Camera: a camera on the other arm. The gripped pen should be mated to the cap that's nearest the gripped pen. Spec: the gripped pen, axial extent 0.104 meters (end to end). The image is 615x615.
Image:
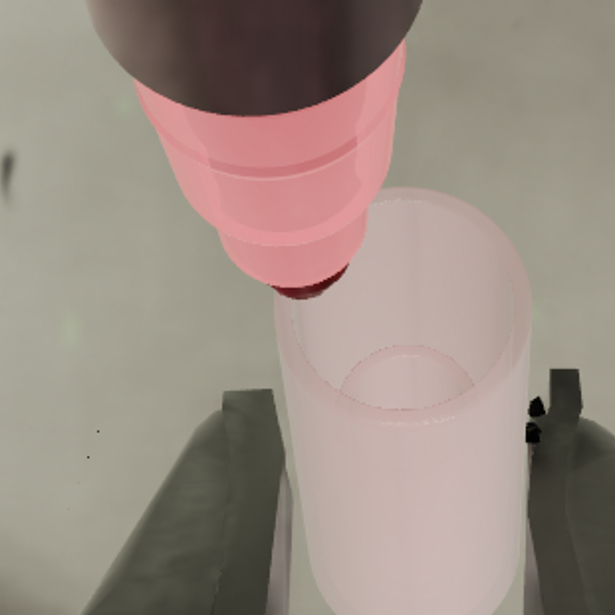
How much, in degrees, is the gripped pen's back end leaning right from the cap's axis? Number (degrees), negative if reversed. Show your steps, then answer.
Leading end at x=308, y=278
20 mm back along its center line: x=277, y=57
If it were straight, that would be at x=276, y=53
The difference has a component of 0.5 px right
At about 28.84 px/mm, that's 0.5 / 28.84 = 0.0 mm
Its back end leans asin(0.0 / 20) = 0° that way
Answer: 0

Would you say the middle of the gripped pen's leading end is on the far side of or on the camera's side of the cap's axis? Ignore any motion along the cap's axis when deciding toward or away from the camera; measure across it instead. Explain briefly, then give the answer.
Leading end at x=308, y=278, cap at x=402, y=302
Gap along the axis ≈ 14.1 mm
Pushed straight in, it lands at x=325, y=393
Its miss has a component of 82.9 px towards the camera
Scale that way ≈ 19.53 px/mm
Offset = 82.9 / 19.53 = 4.2 mm
Answer: camera's side

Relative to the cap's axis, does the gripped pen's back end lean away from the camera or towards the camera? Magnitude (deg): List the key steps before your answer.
If it were straight, the gripped pen would be seen about 23° from end-on
It's seen about 23° from end-on
Its back end leans 23 - 23 = 0°
Answer: 0°

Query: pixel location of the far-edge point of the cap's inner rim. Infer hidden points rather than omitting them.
x=392, y=201

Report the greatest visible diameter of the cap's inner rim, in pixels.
222 px

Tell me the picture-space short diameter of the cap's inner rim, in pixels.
206 px

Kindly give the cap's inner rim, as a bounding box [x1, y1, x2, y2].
[291, 201, 513, 409]

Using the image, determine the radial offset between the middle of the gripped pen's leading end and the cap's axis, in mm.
5.9 mm
